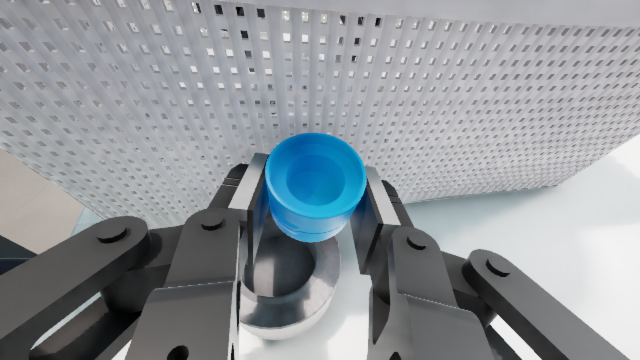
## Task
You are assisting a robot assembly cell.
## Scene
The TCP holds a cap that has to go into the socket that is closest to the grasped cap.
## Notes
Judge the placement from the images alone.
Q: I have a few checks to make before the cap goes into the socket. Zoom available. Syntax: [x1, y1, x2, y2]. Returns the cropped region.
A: [200, 120, 400, 320]
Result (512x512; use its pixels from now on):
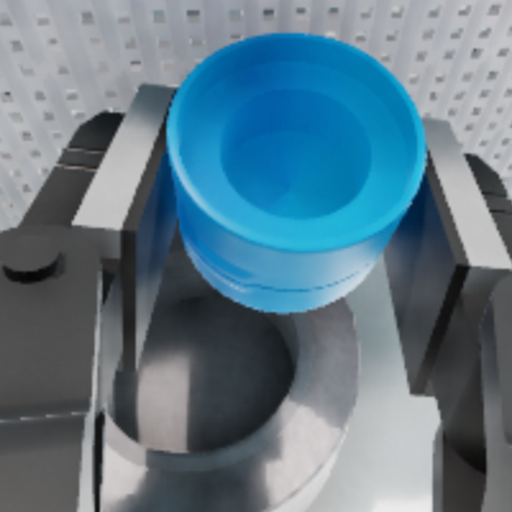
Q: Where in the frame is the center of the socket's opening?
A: (199, 348)
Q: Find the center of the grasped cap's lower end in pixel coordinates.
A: (284, 215)
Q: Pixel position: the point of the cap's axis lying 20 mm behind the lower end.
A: (297, 148)
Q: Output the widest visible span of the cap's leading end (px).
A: 204 px
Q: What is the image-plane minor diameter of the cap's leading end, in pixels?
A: 184 px
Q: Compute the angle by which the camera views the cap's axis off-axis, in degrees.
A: 27°
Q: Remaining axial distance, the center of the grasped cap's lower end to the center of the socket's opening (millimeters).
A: 22.1 mm
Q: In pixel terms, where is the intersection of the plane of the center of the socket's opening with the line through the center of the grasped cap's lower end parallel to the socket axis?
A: (279, 282)
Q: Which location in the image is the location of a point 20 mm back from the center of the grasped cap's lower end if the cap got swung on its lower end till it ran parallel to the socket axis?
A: (290, 133)
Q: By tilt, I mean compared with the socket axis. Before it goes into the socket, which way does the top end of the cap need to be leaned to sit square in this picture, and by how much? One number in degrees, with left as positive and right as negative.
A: 2°
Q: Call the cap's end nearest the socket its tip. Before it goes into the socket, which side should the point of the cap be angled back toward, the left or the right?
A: It should be angled back toward the right.
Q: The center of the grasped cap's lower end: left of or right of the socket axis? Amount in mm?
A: Right, 14.7 mm
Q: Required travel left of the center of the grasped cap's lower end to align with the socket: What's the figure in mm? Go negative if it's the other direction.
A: 14.7
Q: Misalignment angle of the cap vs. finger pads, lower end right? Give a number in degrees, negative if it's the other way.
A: 1
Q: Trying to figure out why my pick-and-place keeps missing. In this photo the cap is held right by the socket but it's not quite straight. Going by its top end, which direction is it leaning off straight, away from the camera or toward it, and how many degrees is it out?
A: Toward the camera, 7°
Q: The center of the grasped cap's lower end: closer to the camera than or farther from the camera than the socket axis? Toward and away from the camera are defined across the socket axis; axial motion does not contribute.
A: Farther
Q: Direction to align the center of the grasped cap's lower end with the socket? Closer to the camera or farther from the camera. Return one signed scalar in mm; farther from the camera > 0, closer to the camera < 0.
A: -11.9
